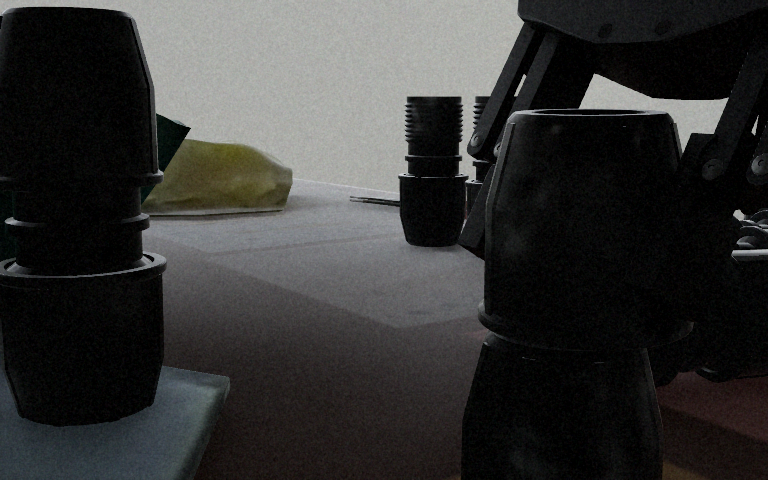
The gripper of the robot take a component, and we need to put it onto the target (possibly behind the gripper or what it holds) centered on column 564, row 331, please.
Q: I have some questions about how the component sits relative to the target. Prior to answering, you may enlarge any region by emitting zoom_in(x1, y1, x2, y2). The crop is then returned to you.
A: zoom_in(348, 0, 768, 420)
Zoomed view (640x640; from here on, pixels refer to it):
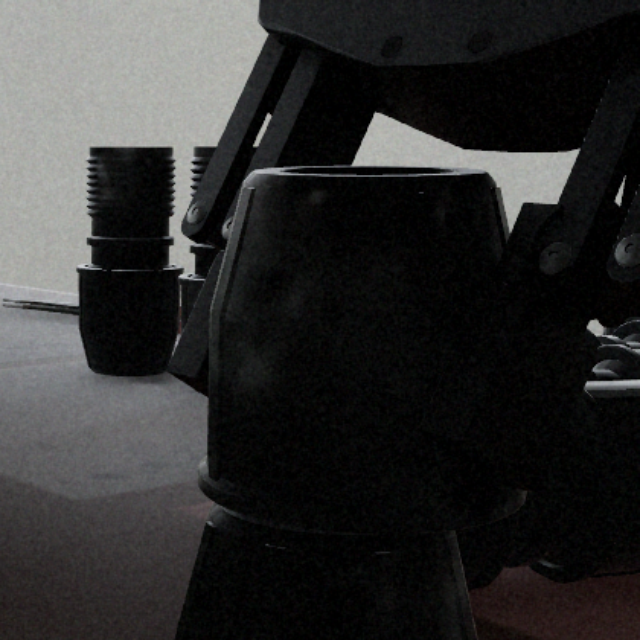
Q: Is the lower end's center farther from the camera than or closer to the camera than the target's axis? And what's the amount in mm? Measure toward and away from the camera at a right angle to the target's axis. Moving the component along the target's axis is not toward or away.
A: Farther, 4 mm
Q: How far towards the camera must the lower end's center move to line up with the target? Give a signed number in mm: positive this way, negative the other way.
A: 4
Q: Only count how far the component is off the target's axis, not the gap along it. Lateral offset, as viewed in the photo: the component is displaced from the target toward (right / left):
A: Right
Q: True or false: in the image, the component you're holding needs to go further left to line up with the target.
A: True
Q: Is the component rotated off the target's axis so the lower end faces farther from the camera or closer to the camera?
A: Farther
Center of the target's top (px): (329,505)
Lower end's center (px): (357,487)
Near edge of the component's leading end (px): (357,535)
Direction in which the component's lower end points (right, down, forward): [0.01, 0.98, 0.18]
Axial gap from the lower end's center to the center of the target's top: 2 mm
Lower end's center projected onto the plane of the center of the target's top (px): (357,499)
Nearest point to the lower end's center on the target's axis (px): (329,492)
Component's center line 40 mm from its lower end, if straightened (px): (367,212)
